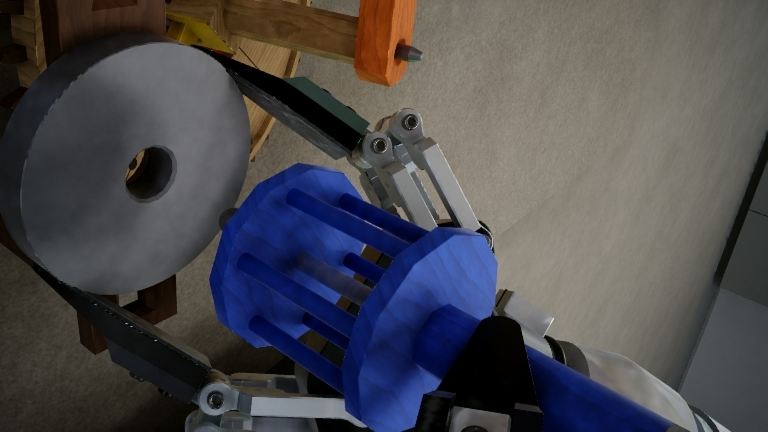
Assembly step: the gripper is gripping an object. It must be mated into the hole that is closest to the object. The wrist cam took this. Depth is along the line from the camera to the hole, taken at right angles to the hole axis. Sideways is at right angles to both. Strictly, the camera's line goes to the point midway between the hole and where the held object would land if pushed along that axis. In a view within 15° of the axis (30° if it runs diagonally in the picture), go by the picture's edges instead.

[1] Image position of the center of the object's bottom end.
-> (224, 216)
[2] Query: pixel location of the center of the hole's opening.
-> (151, 174)
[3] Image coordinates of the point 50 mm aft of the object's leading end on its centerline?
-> (351, 288)
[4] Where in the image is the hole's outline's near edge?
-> (131, 162)
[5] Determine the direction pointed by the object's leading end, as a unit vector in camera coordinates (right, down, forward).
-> [-0.74, -0.35, 0.57]
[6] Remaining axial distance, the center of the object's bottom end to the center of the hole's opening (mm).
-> 31 mm
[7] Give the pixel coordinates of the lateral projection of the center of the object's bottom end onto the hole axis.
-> (218, 212)
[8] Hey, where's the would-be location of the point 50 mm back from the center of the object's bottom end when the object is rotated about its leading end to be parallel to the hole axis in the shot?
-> (357, 292)
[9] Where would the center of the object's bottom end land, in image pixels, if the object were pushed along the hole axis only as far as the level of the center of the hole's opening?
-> (157, 178)
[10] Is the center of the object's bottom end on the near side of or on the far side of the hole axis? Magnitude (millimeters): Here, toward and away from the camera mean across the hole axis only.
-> far side, 3 mm
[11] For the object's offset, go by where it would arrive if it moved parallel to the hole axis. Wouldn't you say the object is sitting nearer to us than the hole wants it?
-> No
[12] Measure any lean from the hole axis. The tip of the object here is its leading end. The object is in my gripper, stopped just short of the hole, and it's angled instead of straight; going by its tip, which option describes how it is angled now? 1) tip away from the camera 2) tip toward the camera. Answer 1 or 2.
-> 1
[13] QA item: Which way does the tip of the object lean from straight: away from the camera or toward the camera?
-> The tip leans 4° away from the camera.
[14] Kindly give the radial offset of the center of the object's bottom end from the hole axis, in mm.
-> 3 mm
